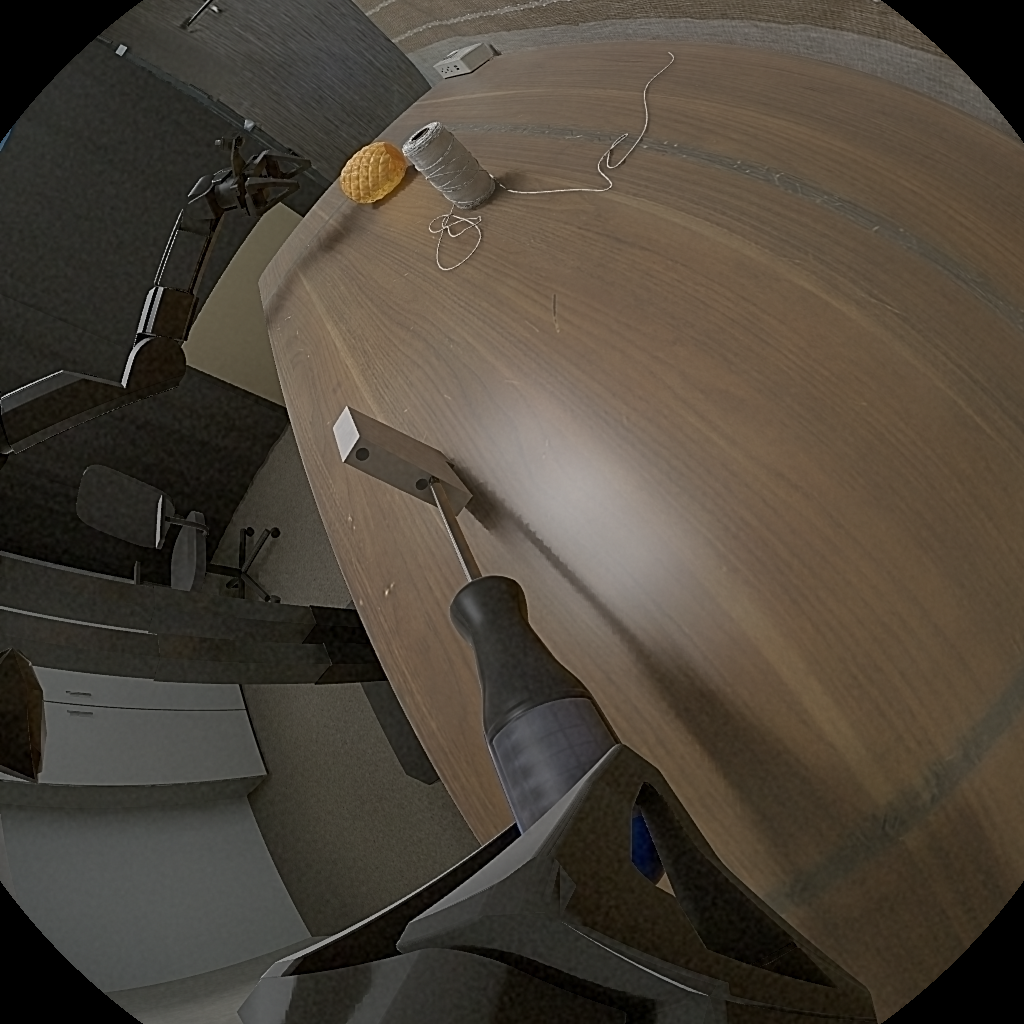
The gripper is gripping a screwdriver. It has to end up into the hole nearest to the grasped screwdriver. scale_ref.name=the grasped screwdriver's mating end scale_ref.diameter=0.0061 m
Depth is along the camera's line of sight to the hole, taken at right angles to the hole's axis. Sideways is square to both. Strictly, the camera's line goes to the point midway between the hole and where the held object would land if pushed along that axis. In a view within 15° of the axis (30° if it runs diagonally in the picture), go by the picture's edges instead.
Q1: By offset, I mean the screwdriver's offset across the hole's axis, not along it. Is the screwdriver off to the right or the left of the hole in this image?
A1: The right
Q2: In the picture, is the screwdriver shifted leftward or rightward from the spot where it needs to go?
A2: It's shifted rightward.
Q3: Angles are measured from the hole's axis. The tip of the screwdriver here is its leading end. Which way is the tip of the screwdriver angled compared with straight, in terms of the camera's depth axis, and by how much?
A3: Away from the camera, 6°
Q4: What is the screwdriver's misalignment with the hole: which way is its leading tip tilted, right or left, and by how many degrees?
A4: Right, 6 degrees
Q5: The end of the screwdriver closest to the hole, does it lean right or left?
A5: It leans right.
